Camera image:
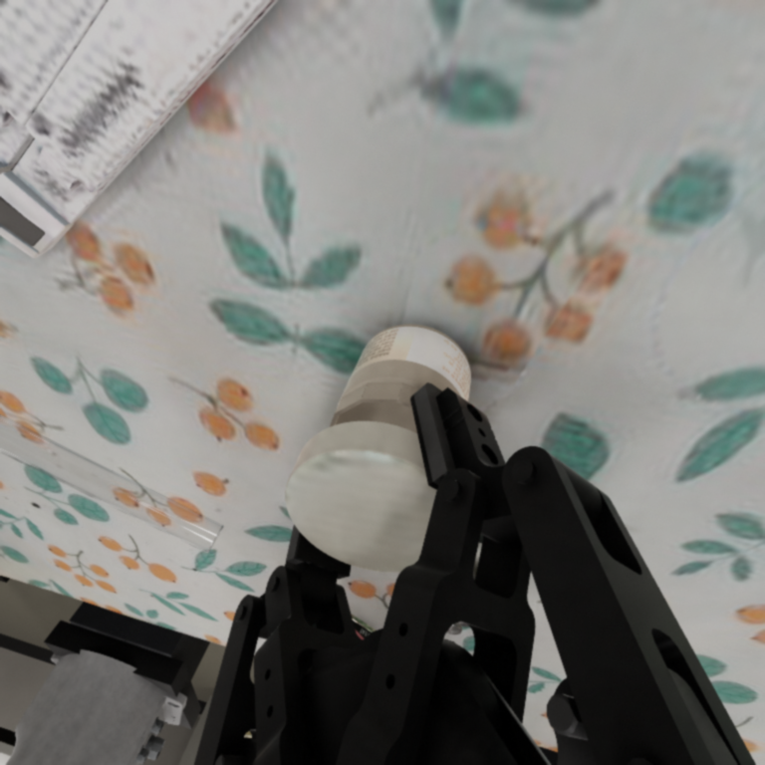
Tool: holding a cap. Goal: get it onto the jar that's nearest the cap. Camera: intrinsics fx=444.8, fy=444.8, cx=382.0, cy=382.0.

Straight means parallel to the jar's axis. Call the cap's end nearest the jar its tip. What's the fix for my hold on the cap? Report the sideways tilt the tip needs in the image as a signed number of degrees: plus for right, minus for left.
2°

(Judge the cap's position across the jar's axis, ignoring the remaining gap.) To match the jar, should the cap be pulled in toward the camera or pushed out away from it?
Pushed out

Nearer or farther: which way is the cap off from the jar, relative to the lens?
Nearer

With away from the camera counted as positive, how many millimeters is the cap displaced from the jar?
-1.9 mm

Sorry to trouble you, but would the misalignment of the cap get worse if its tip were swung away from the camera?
Yes

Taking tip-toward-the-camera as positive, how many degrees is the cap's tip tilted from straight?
-4 degrees

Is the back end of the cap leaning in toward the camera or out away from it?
toward
